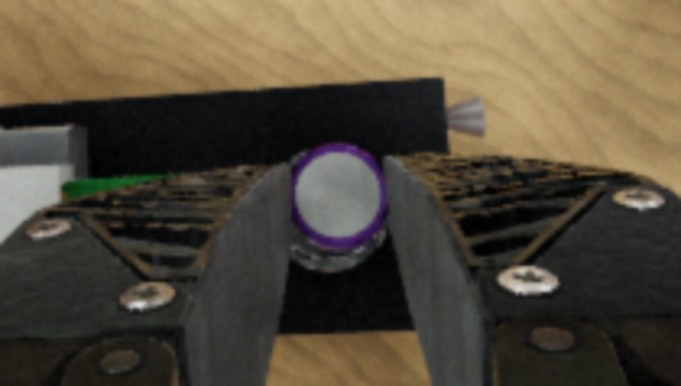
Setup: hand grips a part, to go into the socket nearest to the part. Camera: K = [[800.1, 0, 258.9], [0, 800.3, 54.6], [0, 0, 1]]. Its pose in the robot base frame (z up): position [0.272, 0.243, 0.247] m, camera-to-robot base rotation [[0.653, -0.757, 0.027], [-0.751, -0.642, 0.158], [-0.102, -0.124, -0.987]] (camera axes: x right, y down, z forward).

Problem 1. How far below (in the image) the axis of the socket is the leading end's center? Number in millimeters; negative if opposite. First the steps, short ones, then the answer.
Leading end at (339,201), socket at (328,208)
Gap along the axis ≈ 2.7 mm
Pushed straight in, it lands at (339,201)
Its miss has a component of 7.9 px toward the top of the picture
Scale that way ≈ 5.41 px/mm
Offset = 7.9 / 5.41 = 1.5 mm
Answer: -1.5

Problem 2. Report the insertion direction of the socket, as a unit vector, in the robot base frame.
[0.00, 0.00, -1.00]

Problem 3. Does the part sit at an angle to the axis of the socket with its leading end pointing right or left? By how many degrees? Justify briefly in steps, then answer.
Leading end at (339,201)
10 mm back along its center line: (337,194)
If it were straight, that would be at (339,205)
The difference has a component of 1.2 px left
At about 5.83 px/mm, that's 1.2 / 5.83 = 0.2 mm
Its tail end leans asin(0.2 / 10) = 1° that way, so its leading end points right
Answer: Right, 1°

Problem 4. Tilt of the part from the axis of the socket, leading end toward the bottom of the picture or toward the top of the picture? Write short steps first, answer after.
Leading end at (339,201)
10 mm back along its center line: (337,194)
If it were straight, that would be at (339,205)
The difference has a component of 10.9 px toward the top of the picture
At about 5.89 px/mm, that's 10.9 / 5.89 = 1.9 mm
Its tail end leans asin(1.9 / 10) = 11° that way, so its leading end points toward the bottom of the picture
Answer: Down

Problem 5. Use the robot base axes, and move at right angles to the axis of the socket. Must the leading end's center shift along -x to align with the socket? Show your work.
Move right ≈ -2.1 mm, along [0.66, -0.75, 0.00]
Move toward the bottom of the picture ≈ 1.5 mm, along [-0.75, -0.66, 0.00]
x: -2.1 × 0.66 + 1.5 × -0.75 = -2.5 mm
Answer: Yes

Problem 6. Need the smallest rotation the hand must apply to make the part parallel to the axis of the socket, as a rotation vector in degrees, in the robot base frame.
[8, -7, 0]

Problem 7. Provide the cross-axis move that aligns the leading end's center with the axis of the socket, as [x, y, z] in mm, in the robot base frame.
[-2.4, 0.6, 0.0]

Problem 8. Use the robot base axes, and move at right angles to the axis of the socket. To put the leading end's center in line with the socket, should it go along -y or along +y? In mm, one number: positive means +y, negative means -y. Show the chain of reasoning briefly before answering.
Move right ≈ -2.1 mm, along [0.66, -0.75, 0.00]
Move toward the bottom of the picture ≈ 1.5 mm, along [-0.75, -0.66, 0.00]
y: -2.1 × -0.75 + 1.5 × -0.66 = 0.6 mm
Answer: +0.6

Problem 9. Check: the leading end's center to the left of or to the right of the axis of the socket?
Right

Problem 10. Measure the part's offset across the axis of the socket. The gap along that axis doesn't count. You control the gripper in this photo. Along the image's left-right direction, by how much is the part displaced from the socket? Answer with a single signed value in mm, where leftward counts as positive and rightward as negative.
-2.1 mm

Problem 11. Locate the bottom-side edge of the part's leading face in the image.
(339,252)

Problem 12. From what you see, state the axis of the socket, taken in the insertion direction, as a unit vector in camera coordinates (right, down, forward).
[0.10, 0.12, 0.99]

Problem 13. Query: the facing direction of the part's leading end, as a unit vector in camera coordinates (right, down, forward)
[0.12, 0.30, 0.94]
